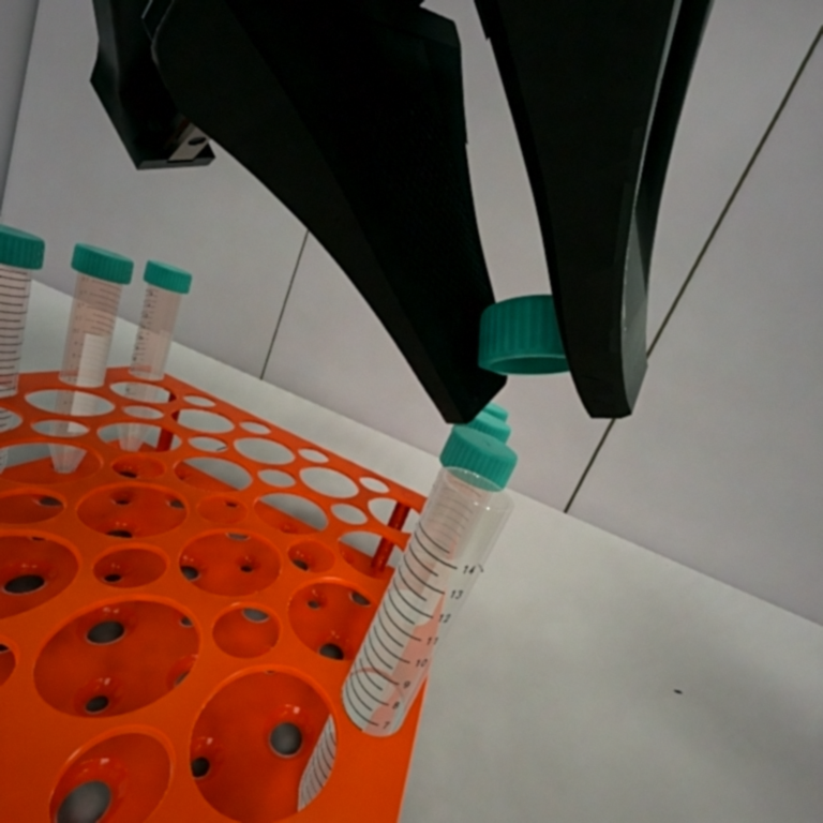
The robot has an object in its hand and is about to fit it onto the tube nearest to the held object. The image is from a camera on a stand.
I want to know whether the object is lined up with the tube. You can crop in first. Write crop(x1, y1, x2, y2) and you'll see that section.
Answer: crop(340, 320, 630, 610)
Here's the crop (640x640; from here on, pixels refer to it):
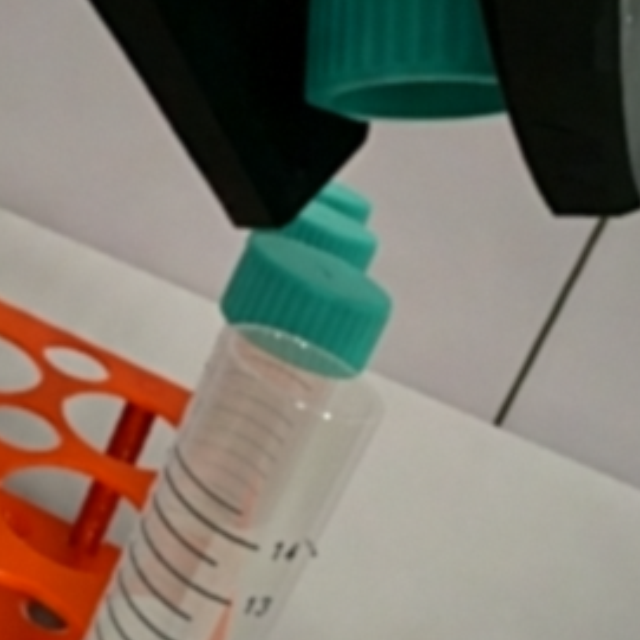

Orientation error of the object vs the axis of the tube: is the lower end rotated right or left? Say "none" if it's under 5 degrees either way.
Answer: right

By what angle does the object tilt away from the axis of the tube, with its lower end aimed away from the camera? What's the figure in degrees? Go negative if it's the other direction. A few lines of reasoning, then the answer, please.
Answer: If it were straight, the object would be seen about 89° from end-on
It's seen about 102° from end-on
Its upper end leans 102 - 89 = 13° farther from the camera, so its lower end points closer to the camera
Final answer: -13

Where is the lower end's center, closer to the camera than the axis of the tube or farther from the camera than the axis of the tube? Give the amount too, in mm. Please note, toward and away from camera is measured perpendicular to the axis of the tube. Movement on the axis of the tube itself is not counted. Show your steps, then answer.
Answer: Lower end at [428, 102], tube at [303, 369]
Gap along the axis ≈ 27.3 mm
Pushed straight on, it lands at [302, 369]
Its miss has a component of 0.3 px farther from the camera
Scale that way ≈ 3.57 px/mm
Offset = 0.3 / 3.57 = 0.1 mm
Final answer: 0.1 mm farther

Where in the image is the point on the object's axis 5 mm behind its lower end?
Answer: [429, 46]

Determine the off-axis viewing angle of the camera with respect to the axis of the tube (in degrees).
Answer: 70

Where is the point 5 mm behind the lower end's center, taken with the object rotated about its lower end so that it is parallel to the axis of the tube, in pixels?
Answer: [454, 48]

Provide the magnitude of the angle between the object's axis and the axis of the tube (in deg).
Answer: 27
